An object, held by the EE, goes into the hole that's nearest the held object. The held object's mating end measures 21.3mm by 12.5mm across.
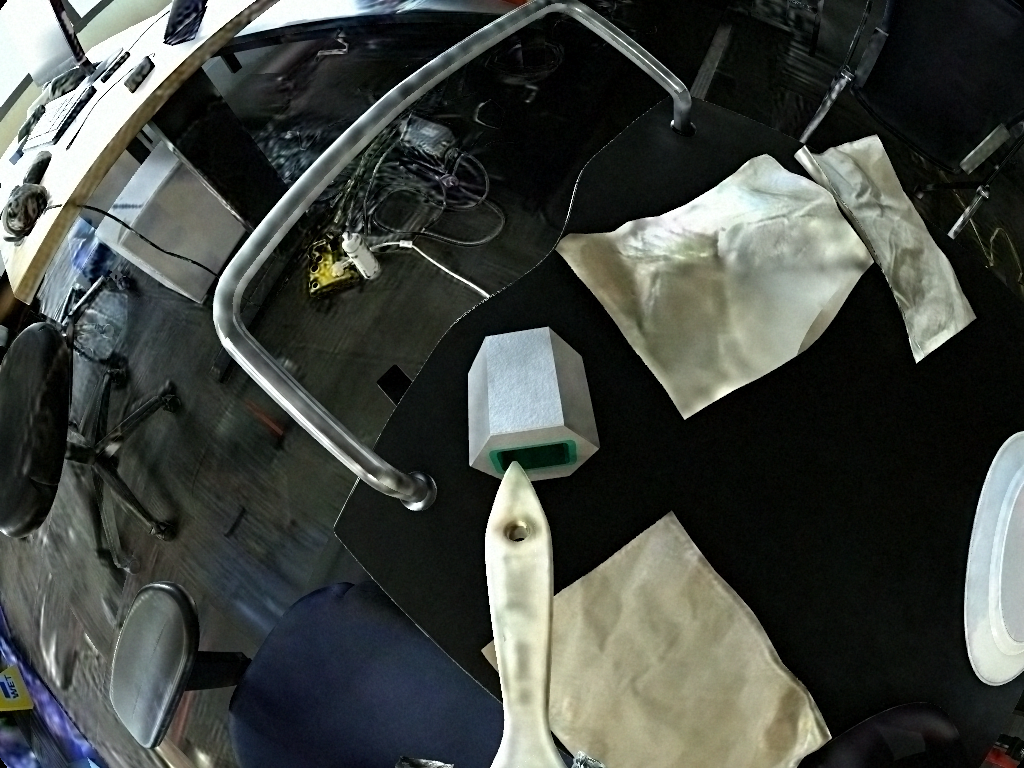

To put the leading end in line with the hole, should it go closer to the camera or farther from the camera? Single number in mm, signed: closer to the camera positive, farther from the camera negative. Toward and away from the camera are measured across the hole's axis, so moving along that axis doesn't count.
1.5

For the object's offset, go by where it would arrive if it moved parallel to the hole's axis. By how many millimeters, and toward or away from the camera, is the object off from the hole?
1.5 mm away from the camera.

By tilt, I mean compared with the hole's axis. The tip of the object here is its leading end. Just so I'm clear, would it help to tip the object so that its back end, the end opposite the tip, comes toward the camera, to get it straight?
No

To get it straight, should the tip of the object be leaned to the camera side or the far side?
Lean it 12° to the camera side.

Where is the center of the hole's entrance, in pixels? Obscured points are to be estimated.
(534, 458)

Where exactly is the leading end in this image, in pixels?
(515, 469)

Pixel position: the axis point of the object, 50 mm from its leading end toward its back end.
(522, 597)

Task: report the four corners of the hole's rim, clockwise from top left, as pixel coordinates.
(495, 452), (568, 442), (570, 463), (503, 472)

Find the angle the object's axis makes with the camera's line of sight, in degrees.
53°

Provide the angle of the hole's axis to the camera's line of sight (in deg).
64°

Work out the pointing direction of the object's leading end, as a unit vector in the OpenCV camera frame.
[-0.04, -0.66, 0.75]

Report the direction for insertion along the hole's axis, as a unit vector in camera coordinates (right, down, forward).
[-0.07, -0.80, 0.59]

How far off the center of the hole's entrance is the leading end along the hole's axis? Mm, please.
3.2 mm

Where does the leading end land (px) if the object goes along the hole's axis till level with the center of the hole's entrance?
(515, 461)

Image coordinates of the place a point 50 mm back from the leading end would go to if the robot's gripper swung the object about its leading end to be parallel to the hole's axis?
(526, 604)
